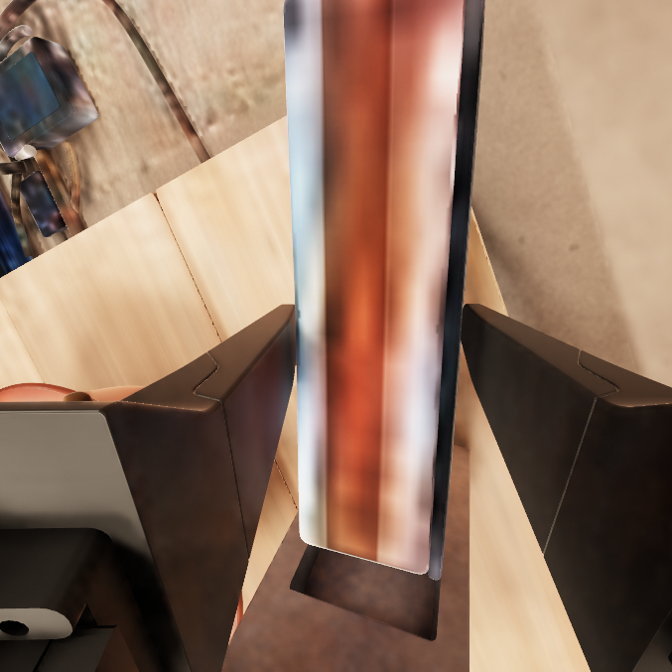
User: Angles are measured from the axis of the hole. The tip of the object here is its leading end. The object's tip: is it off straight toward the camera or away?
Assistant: Toward, by 2°.
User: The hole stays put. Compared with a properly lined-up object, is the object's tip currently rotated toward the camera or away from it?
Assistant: The tip is rotated 2° toward the camera.
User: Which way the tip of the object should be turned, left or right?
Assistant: It should be turned to the left.
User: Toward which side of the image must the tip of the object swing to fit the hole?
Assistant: Left
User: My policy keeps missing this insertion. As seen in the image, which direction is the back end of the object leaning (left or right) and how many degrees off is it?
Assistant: Left, 5 degrees
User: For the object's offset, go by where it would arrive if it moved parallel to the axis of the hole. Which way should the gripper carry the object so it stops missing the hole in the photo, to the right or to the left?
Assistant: It should carry it to the left.
